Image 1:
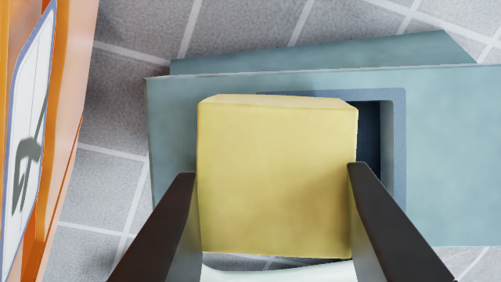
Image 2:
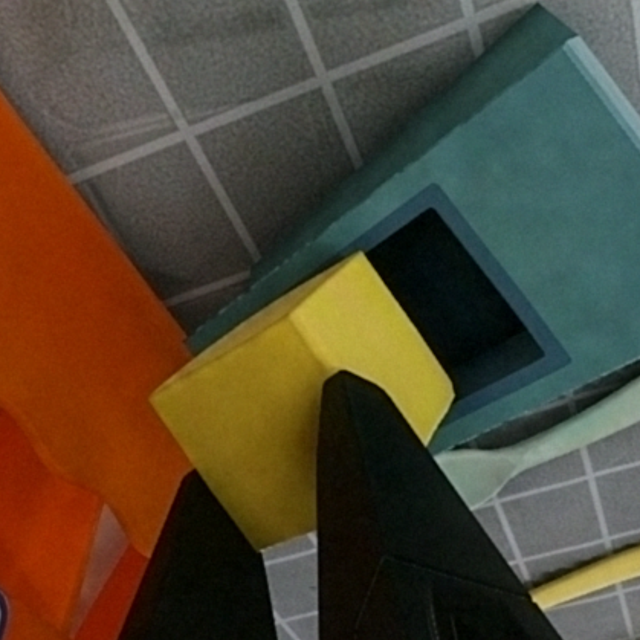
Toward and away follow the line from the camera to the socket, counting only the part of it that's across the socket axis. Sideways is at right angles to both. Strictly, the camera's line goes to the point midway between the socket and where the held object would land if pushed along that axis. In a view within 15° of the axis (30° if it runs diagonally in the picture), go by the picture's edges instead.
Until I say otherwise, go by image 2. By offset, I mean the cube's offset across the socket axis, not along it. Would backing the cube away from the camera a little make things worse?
Yes
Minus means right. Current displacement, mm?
8.2 mm
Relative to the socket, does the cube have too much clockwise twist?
Yes.
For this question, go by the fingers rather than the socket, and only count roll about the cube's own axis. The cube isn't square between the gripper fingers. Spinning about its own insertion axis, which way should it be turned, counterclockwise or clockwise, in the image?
counterclockwise
